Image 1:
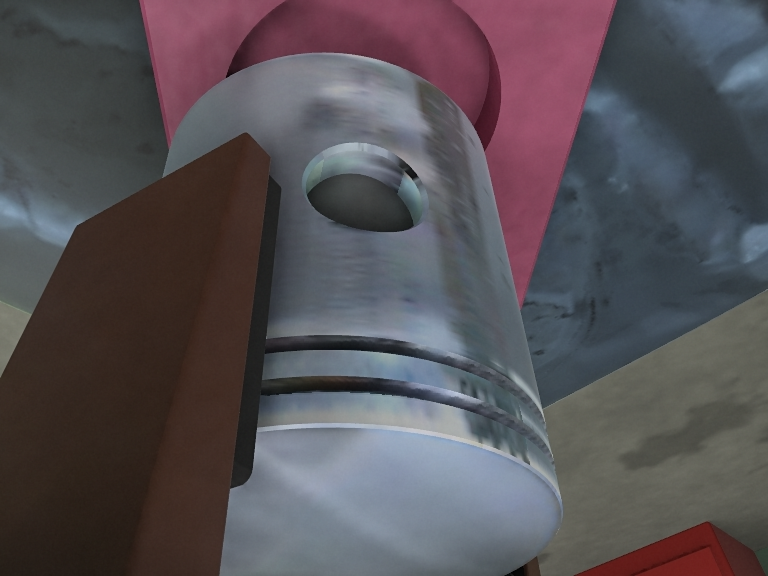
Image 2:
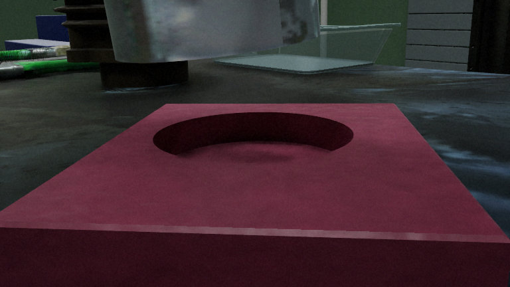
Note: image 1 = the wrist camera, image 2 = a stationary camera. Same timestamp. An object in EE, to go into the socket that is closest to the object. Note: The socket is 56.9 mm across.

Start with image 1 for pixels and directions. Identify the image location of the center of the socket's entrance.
[364, 117]
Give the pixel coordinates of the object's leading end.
[330, 196]
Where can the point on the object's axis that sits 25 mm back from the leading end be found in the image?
[329, 305]
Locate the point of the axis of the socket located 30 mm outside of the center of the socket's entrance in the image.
[383, 213]
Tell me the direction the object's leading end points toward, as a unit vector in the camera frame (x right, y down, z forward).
[-0.05, -0.76, 0.65]
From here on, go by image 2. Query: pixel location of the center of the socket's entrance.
[253, 132]
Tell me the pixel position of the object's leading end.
[218, 44]
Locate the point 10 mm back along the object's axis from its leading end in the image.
[213, 7]
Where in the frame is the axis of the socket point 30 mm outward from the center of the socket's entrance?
[250, 25]
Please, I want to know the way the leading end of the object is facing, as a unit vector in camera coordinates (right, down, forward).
[0.11, 0.95, 0.30]
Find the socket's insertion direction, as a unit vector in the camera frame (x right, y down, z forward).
[0.02, 0.96, 0.27]
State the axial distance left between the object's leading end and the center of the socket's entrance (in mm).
25.1
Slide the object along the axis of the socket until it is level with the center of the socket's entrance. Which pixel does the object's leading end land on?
[222, 132]
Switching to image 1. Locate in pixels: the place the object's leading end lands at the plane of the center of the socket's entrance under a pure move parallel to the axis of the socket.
[320, 117]
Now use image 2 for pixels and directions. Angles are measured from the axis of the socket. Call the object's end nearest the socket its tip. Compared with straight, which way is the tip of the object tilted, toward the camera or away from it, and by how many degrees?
Away from the camera, 2°
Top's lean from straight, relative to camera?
2° toward the camera.
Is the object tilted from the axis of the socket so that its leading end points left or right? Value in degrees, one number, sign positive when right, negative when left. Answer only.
+5
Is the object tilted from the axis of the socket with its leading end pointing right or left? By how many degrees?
5 degrees right
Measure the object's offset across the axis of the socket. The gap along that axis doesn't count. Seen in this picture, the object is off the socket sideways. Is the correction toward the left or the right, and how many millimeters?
Toward the right, 8.9 mm
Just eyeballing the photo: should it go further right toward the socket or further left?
It should go further right.
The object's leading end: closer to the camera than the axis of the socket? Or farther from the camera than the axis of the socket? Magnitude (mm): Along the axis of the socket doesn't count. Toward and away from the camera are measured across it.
1.6 mm farther
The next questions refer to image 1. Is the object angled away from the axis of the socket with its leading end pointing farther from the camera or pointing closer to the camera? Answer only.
closer
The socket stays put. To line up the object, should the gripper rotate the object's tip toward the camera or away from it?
Rotate the tip 2° away from the camera.
